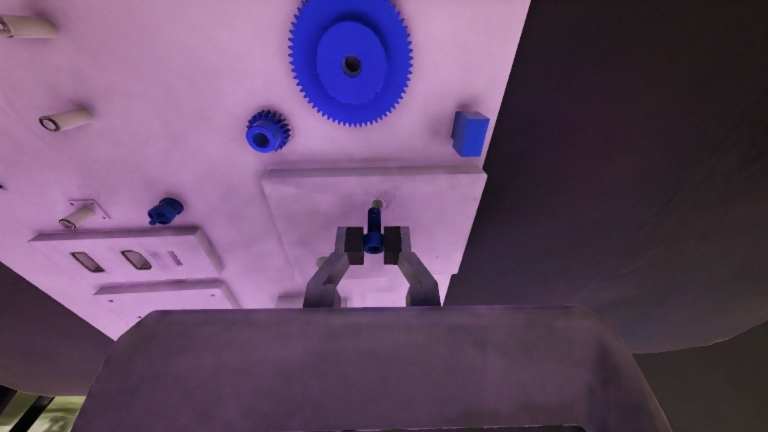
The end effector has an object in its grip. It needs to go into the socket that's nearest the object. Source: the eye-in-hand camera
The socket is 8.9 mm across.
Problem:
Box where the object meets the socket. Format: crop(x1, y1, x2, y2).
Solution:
crop(290, 140, 410, 260)
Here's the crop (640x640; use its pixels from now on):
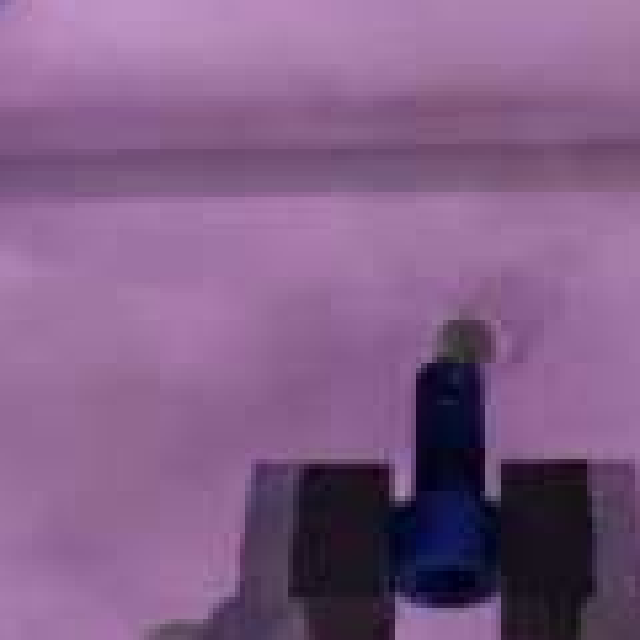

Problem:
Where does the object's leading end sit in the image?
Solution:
(449,376)

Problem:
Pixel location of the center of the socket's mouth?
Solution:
(465,345)

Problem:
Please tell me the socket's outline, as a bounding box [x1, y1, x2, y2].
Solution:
[431, 317, 498, 372]

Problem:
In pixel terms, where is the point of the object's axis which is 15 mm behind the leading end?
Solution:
(447,481)

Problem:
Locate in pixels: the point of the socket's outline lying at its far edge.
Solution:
(467,372)

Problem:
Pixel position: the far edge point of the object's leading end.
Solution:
(451,398)

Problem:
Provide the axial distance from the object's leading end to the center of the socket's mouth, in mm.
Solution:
17.8 mm

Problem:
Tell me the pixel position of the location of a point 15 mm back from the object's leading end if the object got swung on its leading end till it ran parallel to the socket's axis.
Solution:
(454,457)

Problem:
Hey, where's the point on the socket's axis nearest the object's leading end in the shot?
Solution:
(472,427)

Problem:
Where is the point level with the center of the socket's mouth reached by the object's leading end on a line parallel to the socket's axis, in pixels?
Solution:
(443,296)

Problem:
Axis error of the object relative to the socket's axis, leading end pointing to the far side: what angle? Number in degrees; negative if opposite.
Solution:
-15

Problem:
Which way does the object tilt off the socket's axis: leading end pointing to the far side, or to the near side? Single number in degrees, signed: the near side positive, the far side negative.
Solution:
+15

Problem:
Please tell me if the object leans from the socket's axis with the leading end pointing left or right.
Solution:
right

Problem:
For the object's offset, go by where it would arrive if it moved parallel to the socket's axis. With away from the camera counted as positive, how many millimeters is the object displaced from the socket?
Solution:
-7.9 mm

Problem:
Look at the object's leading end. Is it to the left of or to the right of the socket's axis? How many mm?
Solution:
left, 2.3 mm

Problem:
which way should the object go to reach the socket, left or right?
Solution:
right
